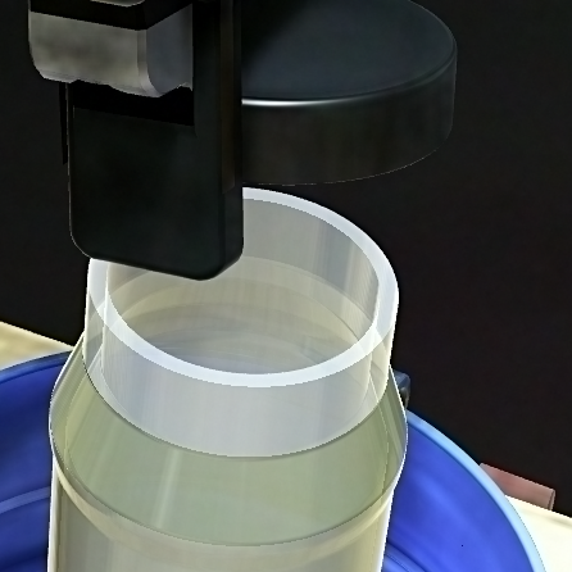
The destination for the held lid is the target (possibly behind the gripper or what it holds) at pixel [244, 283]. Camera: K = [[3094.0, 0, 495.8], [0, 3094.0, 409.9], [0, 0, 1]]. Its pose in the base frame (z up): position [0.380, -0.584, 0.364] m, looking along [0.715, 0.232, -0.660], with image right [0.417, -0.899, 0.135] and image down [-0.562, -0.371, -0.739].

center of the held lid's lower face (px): (265, 111)
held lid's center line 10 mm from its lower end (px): (269, 40)
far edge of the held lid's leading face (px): (275, 44)
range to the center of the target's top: 40.2 cm
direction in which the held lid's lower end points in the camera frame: [-0.08, 0.89, 0.46]
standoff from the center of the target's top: 10 mm
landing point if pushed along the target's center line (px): (259, 168)
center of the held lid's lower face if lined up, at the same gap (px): (250, 225)
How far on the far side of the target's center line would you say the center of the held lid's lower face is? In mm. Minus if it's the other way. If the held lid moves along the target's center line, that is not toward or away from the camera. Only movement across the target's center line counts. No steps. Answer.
25
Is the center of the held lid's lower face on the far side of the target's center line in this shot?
yes
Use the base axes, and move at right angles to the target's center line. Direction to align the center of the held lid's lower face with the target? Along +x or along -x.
-x
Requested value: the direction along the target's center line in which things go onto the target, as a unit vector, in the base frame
[0.00, 0.00, -1.00]
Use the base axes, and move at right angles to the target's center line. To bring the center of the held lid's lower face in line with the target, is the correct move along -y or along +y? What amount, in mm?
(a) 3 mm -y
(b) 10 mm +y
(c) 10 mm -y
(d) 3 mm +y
c
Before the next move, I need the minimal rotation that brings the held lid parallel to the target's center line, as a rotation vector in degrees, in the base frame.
[9, -12, 0]
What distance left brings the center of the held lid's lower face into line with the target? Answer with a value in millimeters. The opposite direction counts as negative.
0
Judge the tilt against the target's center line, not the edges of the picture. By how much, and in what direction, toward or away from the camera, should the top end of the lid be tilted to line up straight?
14° toward the camera
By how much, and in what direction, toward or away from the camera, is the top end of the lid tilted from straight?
14° away from the camera
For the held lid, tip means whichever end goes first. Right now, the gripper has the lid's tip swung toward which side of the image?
Right
